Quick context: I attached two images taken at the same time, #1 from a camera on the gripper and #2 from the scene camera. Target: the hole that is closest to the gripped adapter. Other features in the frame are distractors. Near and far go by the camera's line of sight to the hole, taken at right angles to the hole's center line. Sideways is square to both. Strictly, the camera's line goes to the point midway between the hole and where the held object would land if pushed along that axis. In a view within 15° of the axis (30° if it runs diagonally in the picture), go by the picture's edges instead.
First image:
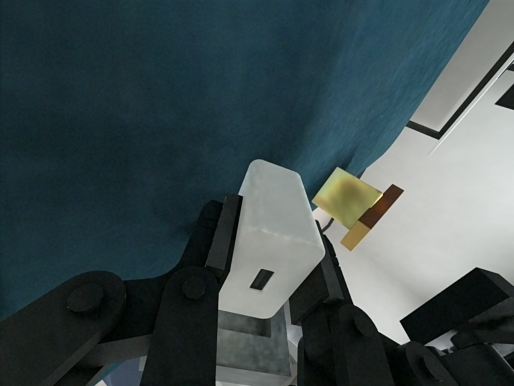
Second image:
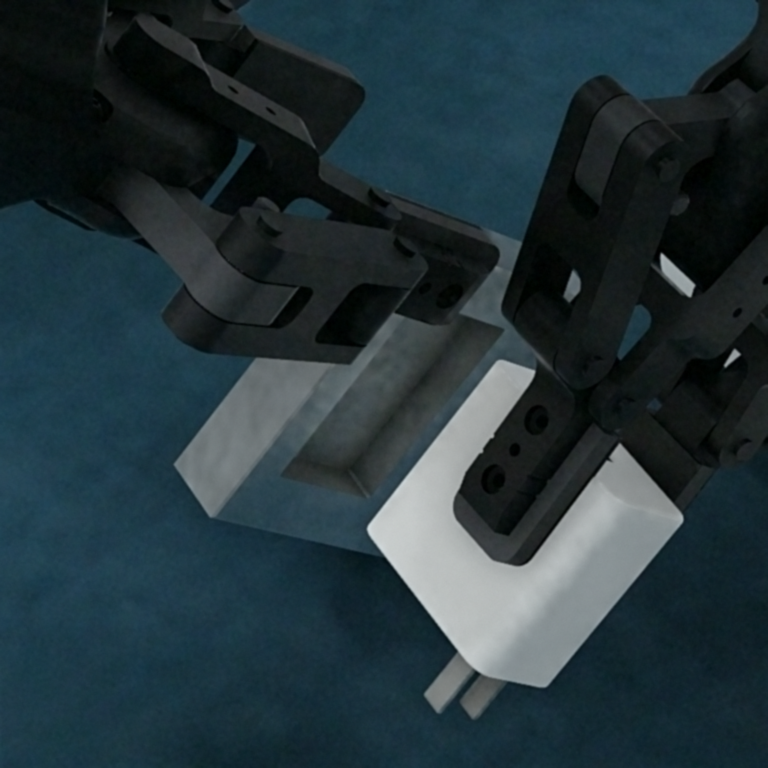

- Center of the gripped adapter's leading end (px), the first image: [243, 265]
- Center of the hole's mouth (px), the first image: [244, 282]
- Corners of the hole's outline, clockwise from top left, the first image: [225, 243], [267, 254], [271, 337], [209, 326]
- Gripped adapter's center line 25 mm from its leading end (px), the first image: [260, 233]
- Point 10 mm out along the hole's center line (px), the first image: [249, 272]
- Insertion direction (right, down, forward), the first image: [-0.34, 0.80, 0.50]
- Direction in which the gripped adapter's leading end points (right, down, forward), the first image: [-0.35, 0.78, 0.52]
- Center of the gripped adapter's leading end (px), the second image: [462, 451]
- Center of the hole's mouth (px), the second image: [393, 402]
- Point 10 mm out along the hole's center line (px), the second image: [415, 430]
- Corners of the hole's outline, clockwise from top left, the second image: [418, 299], [506, 329], [368, 499], [278, 476]
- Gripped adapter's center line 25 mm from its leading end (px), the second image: [522, 523]
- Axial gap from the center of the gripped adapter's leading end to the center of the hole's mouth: 19 mm
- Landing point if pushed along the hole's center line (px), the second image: [419, 396]
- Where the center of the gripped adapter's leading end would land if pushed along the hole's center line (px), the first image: [233, 285]

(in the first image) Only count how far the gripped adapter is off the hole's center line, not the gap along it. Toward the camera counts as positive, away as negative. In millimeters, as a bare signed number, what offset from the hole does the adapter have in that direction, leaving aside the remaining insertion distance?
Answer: 6

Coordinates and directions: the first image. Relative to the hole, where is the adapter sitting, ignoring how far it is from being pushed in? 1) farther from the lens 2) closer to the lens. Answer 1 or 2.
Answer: 2

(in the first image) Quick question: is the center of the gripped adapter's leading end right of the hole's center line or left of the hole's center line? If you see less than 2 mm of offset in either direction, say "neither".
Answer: Left

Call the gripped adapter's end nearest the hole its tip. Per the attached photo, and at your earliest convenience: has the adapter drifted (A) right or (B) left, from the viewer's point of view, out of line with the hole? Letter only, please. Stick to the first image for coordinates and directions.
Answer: B

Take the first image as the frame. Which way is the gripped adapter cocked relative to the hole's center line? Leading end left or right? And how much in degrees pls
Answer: 1° left

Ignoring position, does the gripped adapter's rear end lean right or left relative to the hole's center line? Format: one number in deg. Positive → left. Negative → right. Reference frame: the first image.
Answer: -1

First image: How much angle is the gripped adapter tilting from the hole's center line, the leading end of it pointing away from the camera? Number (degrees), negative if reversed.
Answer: 1

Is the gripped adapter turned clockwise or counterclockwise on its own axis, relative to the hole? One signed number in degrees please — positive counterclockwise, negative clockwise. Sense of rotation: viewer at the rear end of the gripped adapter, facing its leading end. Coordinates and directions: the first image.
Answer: 0

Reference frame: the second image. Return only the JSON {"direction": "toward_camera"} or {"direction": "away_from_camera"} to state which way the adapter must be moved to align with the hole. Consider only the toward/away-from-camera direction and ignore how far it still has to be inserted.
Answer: {"direction": "toward_camera"}
